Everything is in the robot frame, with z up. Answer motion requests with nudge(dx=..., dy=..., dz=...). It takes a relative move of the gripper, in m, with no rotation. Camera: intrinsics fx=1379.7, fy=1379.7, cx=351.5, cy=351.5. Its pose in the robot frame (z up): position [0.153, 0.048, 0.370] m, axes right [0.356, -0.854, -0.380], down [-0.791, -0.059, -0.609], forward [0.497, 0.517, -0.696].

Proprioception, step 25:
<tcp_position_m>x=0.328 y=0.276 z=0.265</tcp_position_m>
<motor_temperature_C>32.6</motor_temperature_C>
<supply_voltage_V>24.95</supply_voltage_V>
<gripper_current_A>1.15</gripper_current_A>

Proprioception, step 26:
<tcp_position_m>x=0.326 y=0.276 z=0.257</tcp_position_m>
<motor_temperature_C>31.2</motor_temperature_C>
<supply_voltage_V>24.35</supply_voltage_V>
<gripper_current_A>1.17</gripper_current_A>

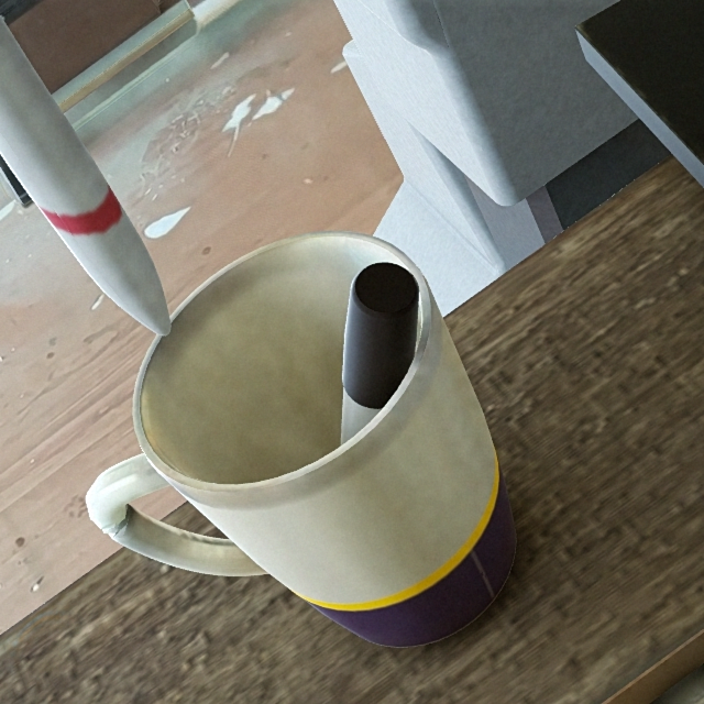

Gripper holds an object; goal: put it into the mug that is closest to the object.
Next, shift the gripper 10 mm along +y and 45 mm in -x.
nudge(dx=-0.045, dy=0.010, dz=0.000)
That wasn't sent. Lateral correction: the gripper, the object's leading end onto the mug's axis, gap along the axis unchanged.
nudge(dx=0.005, dy=-0.025, dz=0.000)
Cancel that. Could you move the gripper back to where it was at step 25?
nudge(dx=0.002, dy=0.000, dz=0.008)
